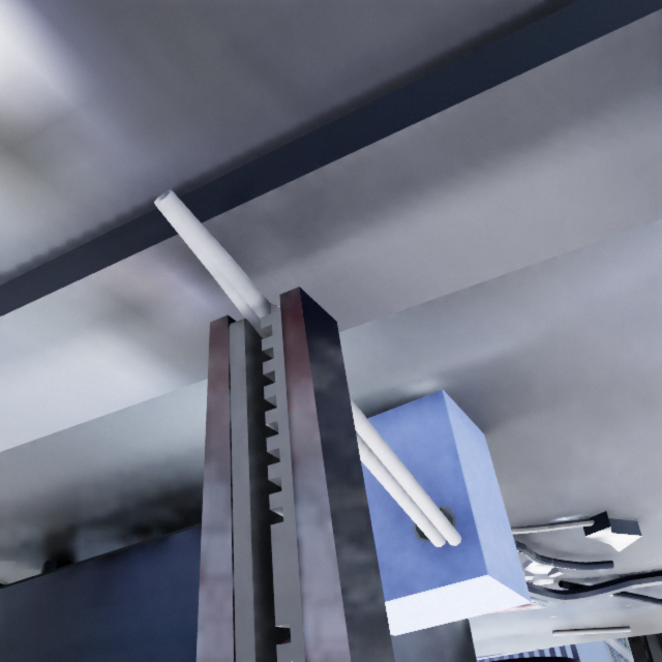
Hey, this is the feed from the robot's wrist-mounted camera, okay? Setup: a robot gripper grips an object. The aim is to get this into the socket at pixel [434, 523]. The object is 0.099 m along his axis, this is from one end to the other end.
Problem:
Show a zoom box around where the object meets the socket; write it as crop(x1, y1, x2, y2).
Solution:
crop(390, 440, 560, 610)
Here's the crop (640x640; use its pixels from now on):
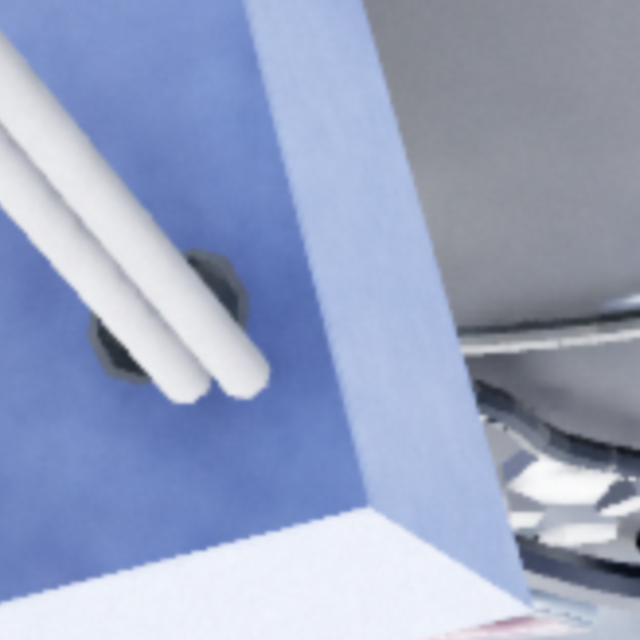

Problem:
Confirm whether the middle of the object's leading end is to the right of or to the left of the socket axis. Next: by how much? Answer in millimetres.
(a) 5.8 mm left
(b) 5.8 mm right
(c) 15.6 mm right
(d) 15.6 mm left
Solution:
b

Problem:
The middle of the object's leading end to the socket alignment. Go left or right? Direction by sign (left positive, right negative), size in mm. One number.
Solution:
5.8

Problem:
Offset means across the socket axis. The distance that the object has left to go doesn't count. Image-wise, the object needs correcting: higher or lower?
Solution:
Higher

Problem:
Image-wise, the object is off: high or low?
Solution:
Low

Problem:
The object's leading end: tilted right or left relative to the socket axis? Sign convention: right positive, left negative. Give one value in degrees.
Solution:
0.6

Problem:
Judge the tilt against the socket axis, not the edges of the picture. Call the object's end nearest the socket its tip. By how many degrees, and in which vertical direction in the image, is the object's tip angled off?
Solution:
14.1° down

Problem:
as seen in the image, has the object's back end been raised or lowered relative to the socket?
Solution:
it's been raised.

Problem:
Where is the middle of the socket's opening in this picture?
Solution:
(166, 316)

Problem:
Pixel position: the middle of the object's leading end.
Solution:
(220, 381)

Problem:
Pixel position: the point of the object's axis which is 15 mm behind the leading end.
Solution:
(112, 253)

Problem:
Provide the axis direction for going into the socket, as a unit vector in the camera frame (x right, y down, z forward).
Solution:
[0.51, 0.48, 0.71]

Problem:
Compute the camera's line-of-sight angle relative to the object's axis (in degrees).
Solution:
36.2

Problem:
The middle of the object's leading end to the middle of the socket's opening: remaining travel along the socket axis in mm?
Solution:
7.2 mm

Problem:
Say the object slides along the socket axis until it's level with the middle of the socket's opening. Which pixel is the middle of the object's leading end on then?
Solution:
(264, 410)

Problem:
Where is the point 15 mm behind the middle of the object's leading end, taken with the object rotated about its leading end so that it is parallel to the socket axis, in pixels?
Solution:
(117, 314)

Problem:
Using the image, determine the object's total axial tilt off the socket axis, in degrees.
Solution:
14.1
